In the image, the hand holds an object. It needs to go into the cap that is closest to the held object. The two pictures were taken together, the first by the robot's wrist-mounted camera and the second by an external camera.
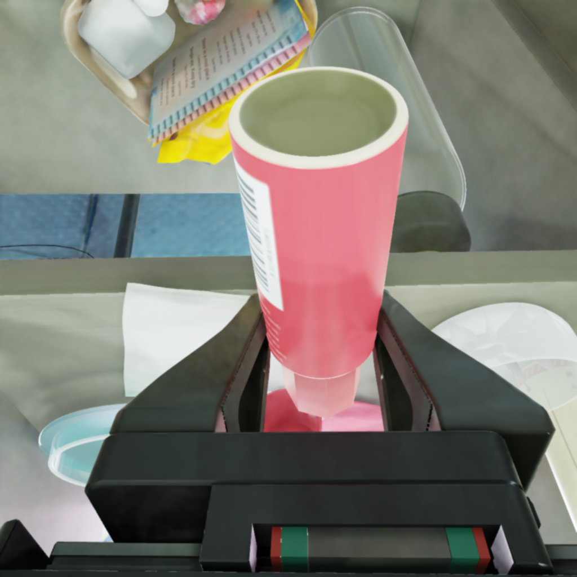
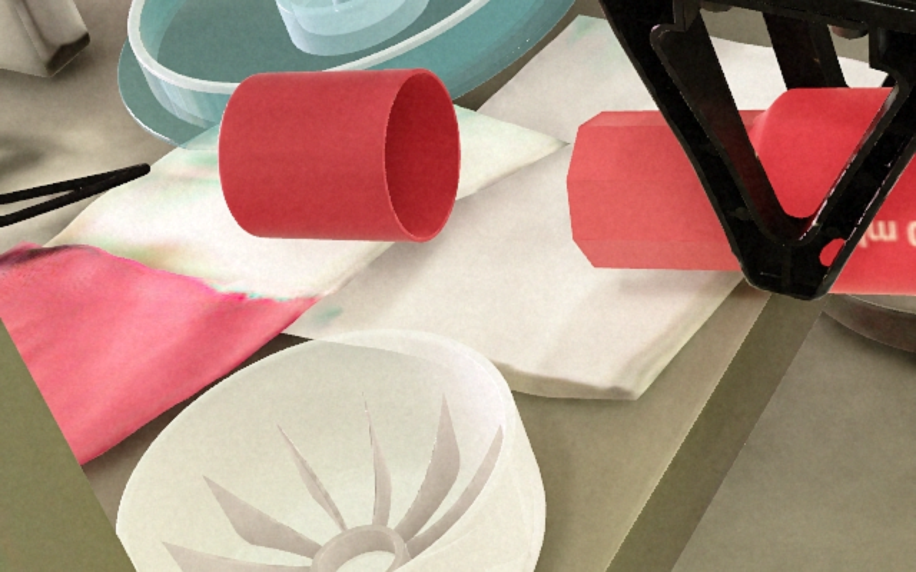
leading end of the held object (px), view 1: (322, 383)
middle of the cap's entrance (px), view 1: (285, 421)
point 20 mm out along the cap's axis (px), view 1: (281, 402)
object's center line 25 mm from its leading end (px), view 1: (321, 349)
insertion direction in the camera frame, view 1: [0.08, 0.63, 0.77]
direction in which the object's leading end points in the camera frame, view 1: [0.06, 0.62, 0.78]
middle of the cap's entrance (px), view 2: (422, 155)
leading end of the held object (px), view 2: (598, 189)
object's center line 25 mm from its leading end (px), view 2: (728, 190)
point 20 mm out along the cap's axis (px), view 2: (516, 155)
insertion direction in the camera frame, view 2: [-0.90, -0.02, 0.44]
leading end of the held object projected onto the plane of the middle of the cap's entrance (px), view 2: (381, 188)
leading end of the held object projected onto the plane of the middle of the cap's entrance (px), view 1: (324, 429)
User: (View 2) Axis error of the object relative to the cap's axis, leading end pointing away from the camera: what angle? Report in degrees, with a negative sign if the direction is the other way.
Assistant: 1
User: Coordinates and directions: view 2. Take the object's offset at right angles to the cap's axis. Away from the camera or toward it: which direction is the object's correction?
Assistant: Away from the camera.
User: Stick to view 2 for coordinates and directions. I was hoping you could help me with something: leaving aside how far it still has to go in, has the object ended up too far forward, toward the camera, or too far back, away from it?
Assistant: forward
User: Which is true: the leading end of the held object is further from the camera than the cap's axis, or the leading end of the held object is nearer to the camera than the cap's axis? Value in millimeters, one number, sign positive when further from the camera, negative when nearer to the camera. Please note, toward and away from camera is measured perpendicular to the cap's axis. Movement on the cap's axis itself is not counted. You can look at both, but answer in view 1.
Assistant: -6
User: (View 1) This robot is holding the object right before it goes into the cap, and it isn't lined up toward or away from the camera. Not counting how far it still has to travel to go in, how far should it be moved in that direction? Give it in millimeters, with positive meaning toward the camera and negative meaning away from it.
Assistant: -6 mm
